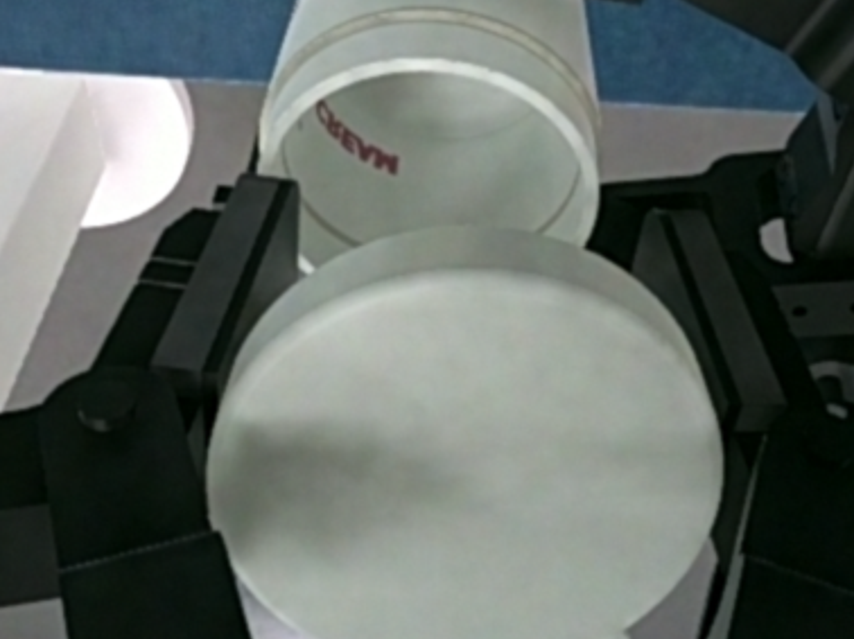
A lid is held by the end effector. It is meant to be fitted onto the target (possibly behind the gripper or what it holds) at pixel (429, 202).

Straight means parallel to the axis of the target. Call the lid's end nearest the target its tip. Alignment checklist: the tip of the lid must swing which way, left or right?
right
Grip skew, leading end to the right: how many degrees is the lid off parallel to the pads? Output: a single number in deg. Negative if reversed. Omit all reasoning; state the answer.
0
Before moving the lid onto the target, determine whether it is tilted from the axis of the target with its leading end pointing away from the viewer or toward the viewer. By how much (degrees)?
15° away
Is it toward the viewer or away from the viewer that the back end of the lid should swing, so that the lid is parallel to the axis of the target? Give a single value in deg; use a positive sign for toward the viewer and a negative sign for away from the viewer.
-15
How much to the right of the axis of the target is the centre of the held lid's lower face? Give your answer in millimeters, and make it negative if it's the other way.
6.3
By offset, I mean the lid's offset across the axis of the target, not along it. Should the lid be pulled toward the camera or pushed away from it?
pulled
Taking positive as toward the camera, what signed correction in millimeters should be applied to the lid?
+2.6 mm
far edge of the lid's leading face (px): (457, 611)
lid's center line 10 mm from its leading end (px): (469, 497)
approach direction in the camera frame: [-0.02, -0.67, 0.74]
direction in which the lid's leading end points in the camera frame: [-0.07, -0.46, 0.89]
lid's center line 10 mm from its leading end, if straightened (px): (465, 514)
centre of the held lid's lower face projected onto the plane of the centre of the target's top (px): (475, 219)
